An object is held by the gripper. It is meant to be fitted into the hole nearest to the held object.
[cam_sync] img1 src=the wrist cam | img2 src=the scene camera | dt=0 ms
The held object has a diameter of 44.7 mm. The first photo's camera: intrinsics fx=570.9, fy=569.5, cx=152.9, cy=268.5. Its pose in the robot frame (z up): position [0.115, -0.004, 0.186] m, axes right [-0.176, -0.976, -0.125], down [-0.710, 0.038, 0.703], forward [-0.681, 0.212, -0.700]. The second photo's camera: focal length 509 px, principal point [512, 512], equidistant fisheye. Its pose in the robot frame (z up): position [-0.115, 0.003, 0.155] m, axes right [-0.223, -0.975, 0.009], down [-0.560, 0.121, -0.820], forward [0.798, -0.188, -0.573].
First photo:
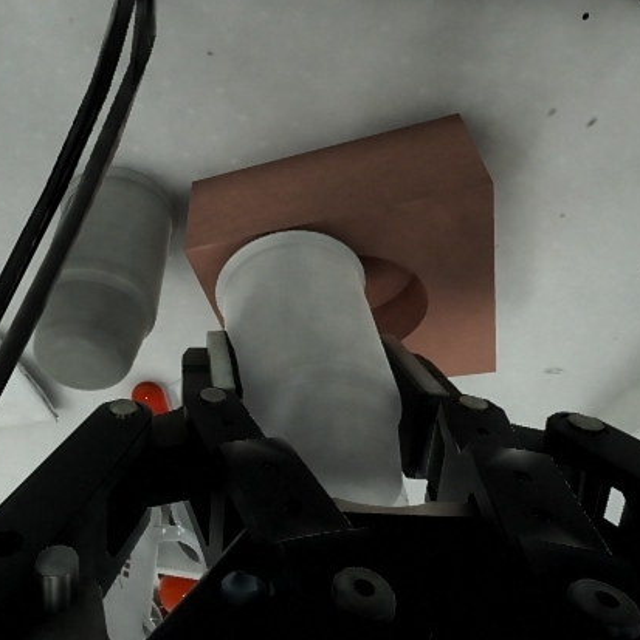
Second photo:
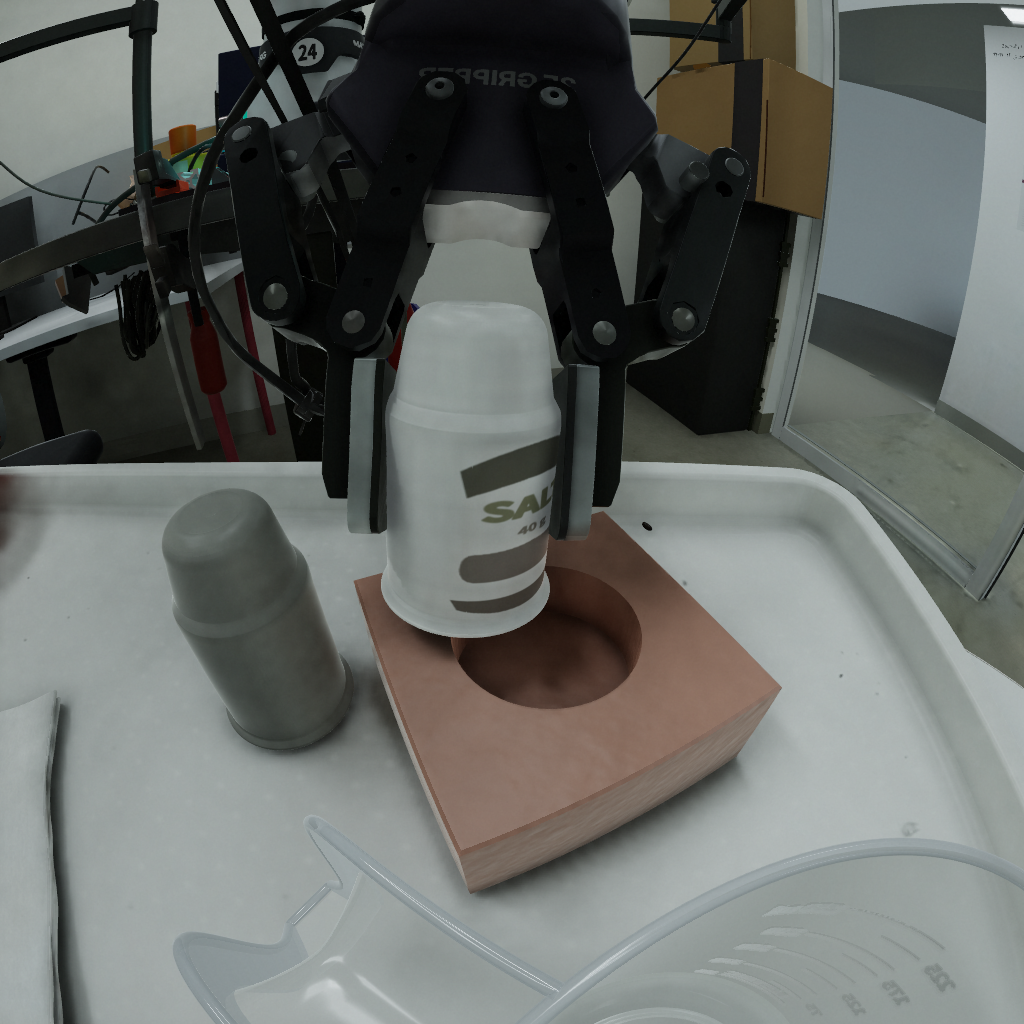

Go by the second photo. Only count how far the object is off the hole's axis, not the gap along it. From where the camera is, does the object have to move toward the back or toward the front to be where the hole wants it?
front

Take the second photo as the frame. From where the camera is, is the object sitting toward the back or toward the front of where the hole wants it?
back

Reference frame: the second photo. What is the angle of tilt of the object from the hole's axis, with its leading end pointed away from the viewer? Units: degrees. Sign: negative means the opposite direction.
-7

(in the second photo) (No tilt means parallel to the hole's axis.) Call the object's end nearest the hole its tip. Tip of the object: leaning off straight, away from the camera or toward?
Toward

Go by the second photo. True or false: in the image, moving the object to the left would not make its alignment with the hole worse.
False

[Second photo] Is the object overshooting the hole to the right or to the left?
left
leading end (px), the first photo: [288, 287]
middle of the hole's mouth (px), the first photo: [346, 310]
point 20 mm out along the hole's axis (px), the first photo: [353, 360]
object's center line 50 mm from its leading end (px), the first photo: [316, 420]
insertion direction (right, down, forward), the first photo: [0.12, -0.70, 0.70]
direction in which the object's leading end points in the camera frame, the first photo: [0.05, -0.62, 0.79]
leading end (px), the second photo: [465, 586]
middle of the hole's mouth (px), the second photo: [547, 628]
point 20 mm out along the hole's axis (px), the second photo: [551, 570]
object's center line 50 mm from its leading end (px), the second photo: [473, 403]
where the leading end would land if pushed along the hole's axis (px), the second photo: [466, 597]
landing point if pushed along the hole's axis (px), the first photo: [287, 278]
